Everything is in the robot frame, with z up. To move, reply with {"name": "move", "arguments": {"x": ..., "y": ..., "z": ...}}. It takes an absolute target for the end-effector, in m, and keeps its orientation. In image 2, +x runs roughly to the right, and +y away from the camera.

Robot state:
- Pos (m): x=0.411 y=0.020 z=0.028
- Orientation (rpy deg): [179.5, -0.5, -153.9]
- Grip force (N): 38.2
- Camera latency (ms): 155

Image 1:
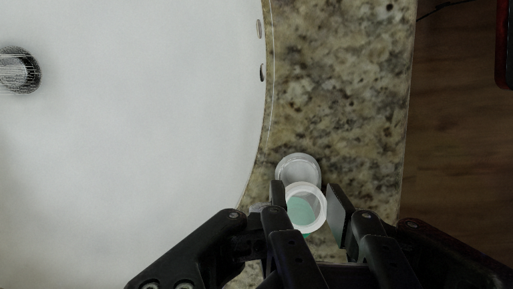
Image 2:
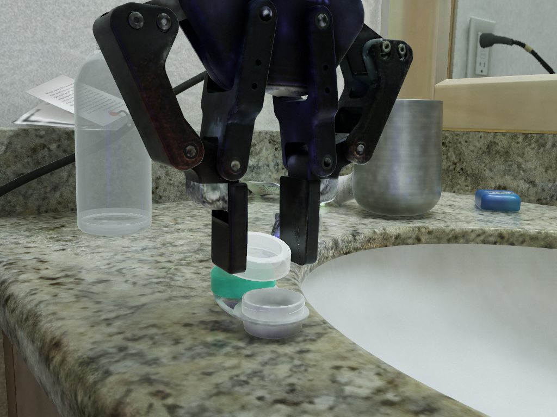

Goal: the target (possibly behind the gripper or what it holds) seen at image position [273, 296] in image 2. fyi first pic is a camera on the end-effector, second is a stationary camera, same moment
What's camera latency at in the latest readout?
155 ms

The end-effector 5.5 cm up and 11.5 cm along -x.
{"name": "move", "arguments": {"x": 0.296, "y": 0.020, "z": 0.083}}
